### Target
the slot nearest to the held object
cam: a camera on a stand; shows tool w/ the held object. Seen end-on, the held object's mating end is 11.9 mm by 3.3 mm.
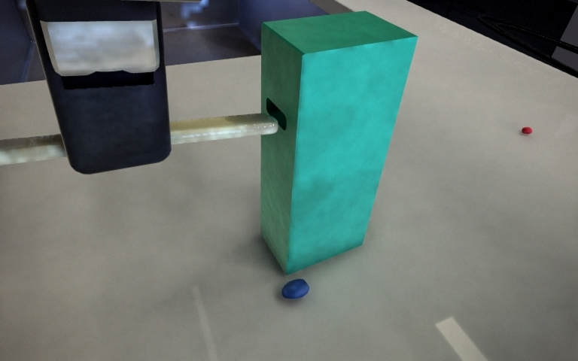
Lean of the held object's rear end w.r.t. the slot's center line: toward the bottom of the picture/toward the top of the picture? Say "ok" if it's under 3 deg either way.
Up
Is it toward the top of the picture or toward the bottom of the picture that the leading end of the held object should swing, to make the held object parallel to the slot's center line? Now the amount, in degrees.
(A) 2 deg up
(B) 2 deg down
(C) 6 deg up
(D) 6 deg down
C
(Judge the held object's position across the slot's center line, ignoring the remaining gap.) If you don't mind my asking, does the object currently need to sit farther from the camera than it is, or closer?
farther
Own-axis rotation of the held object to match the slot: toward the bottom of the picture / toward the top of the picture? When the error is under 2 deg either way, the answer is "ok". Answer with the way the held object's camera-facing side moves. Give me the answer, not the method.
Down
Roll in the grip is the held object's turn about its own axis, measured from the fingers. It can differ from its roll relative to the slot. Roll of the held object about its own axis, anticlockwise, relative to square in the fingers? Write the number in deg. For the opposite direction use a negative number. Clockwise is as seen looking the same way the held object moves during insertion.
+13
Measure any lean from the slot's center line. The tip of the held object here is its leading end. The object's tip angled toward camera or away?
away
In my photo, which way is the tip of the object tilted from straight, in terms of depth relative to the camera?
Away from the camera
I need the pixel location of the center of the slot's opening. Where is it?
(275, 113)
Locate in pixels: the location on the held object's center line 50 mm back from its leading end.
(88, 140)
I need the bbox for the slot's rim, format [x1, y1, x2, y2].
[266, 97, 286, 130]
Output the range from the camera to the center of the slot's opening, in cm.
11.6 cm
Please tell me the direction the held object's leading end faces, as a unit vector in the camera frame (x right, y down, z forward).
[0.89, -0.16, 0.43]
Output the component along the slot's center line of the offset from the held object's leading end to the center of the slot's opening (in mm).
1.3 mm
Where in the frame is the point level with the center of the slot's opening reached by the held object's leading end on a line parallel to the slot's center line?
(279, 121)
